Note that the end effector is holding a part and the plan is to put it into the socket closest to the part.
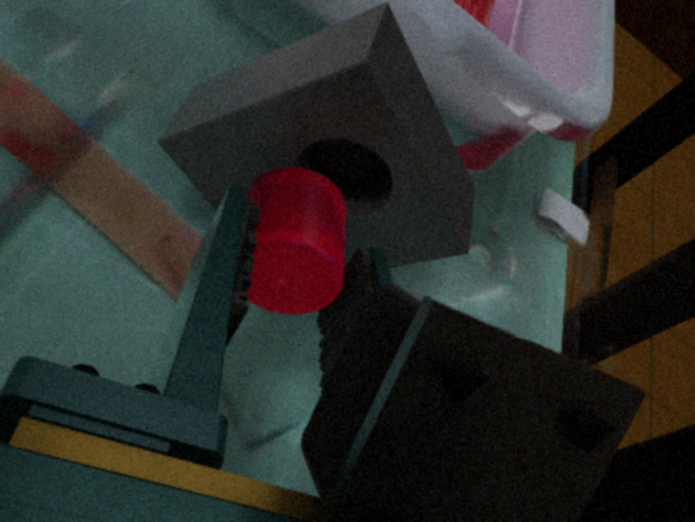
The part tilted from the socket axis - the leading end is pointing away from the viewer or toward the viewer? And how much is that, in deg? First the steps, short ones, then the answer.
If it were straight, the part would be seen about 47° from end-on
It's seen about 42° from end-on
Its rear end leans 47 - 42 = 5° toward the viewer, so its leading end points away from the viewer
Answer: away, 5°
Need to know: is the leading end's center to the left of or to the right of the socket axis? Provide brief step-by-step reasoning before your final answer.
Leading end at (295, 206), socket at (342, 179)
Gap along the axis ≈ 15.7 mm
Pushed straight in, it lands at (309, 171)
Its miss has a component of 33.8 px to the left
Scale that way ≈ 3.31 px/mm
Offset = 33.8 / 3.31 = 10.2 mm
Answer: left
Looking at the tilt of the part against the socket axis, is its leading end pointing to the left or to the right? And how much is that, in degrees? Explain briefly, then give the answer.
Leading end at (295, 206)
20 mm back along its center line: (287, 256)
If it were straight, that would be at (275, 257)
The difference has a component of 11.1 px to the right
At about 3.8 px/mm, that's 11.1 / 3.8 = 2.9 mm
Its rear end leans asin(2.9 / 20) = 8° that way, so its leading end points to the left
Answer: left, 8°
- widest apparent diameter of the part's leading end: 101 px
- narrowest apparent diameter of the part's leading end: 73 px
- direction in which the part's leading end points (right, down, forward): [0.05, -0.73, 0.68]
